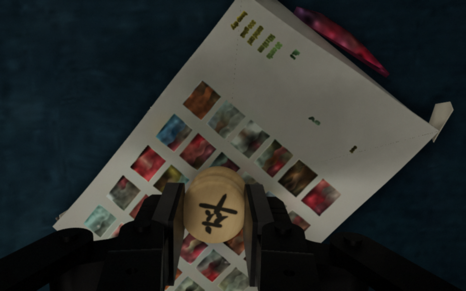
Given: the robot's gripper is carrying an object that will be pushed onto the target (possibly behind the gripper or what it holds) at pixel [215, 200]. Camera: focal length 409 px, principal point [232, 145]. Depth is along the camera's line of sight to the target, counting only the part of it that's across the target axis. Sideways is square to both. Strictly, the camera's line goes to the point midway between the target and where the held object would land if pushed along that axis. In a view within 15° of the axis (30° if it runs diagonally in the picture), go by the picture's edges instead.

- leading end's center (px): [214, 205]
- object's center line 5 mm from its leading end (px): [214, 209]
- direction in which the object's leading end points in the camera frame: [-0.03, -0.18, 0.98]
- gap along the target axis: 5.9 mm
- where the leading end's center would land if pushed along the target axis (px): [216, 200]
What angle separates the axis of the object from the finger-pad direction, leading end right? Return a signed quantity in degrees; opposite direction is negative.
0
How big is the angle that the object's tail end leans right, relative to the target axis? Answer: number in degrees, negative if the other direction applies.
8
